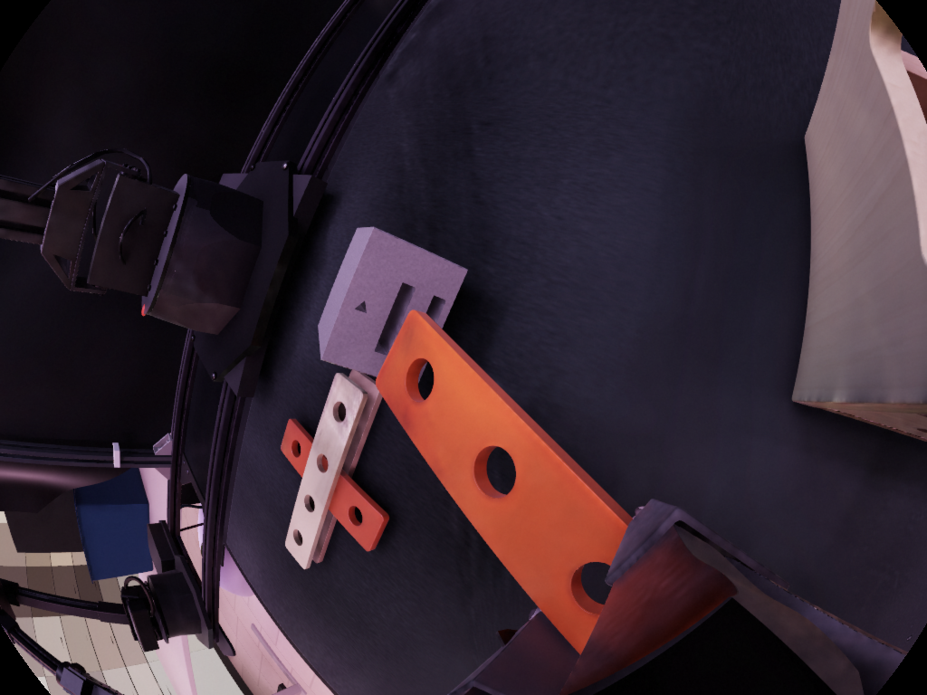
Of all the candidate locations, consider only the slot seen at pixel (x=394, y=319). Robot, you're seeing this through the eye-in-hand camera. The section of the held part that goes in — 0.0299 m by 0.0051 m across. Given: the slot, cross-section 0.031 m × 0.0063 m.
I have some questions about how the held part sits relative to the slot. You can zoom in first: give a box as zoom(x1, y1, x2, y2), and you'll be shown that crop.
zoom(140, 180, 600, 640)
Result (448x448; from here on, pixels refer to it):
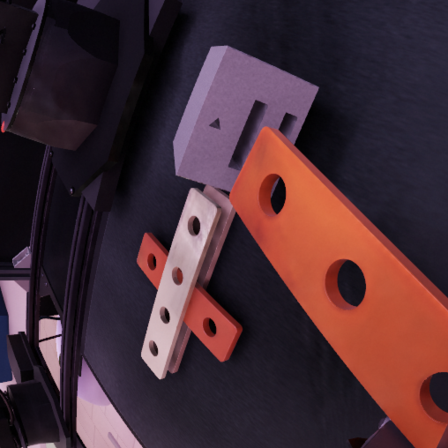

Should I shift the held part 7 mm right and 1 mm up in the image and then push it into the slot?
No. Swing the held part's rear end 12° left and 18° up in the image, pivoting on its leading end. Then make that move, and push it straight in.
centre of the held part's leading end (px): [250, 163]
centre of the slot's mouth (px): [247, 136]
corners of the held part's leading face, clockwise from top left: [263, 124], [275, 127], [239, 198], [227, 197]
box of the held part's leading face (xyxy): [227, 124, 275, 198]
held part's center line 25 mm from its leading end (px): [288, 210]
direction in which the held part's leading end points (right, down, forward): [-0.55, -0.55, 0.63]
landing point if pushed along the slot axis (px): [232, 139]
